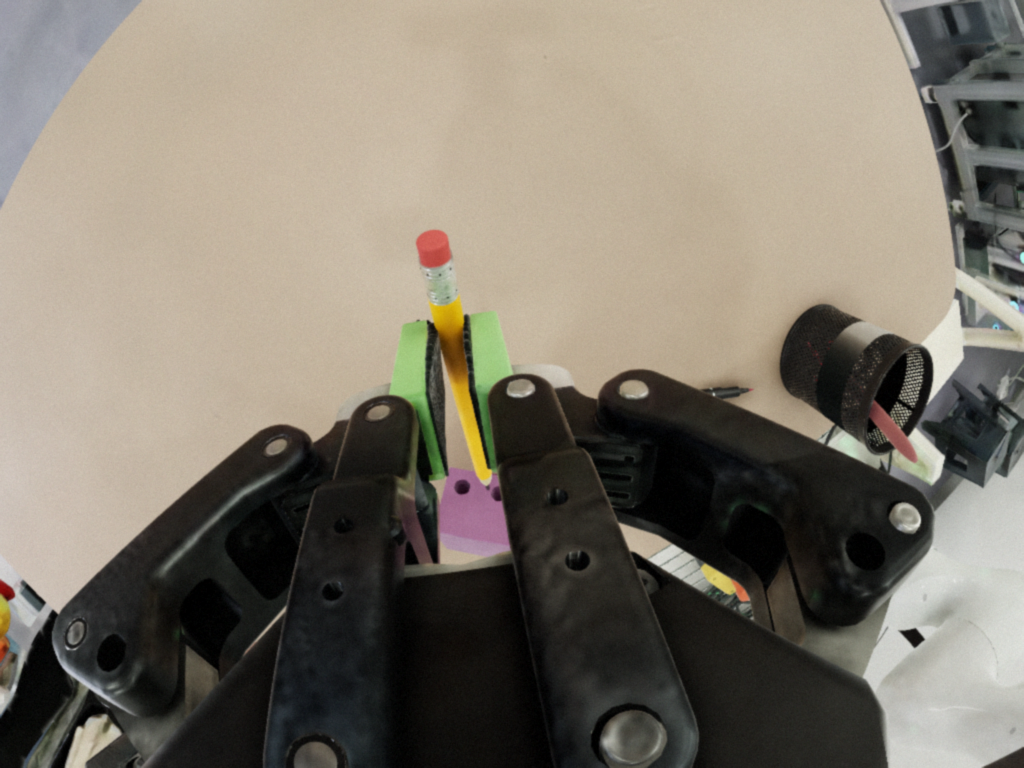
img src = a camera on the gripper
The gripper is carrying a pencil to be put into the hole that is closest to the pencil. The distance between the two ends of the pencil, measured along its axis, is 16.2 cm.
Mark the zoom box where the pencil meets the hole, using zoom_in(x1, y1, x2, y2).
zoom_in(440, 440, 540, 540)
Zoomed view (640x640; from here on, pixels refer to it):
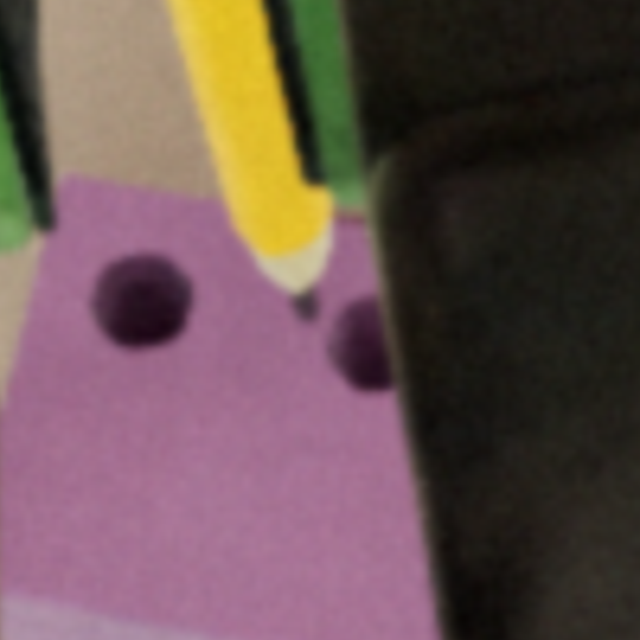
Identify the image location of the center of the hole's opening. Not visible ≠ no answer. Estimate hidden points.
(378, 343)
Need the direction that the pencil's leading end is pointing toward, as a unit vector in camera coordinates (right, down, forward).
[0.03, 0.51, 0.86]
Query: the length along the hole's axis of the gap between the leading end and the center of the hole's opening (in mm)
11 mm
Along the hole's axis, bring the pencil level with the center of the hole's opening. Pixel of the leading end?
(318, 358)
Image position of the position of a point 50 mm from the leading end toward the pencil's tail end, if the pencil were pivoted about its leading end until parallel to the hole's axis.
(256, 67)
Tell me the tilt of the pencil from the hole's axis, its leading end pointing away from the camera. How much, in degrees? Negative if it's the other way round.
+1
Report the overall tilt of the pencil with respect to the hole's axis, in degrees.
1°
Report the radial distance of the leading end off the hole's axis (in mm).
5 mm
